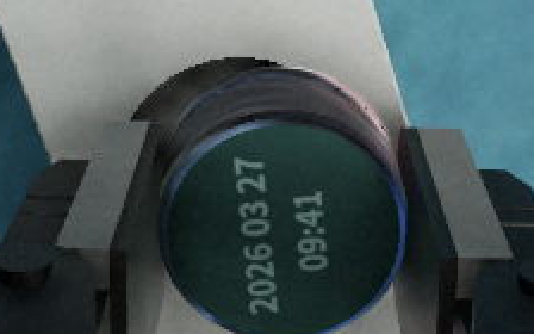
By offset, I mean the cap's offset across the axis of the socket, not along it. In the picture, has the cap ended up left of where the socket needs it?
No
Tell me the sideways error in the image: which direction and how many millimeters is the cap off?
Right, 4.9 mm
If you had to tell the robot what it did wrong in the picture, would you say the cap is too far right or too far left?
I'd say it's too far right.
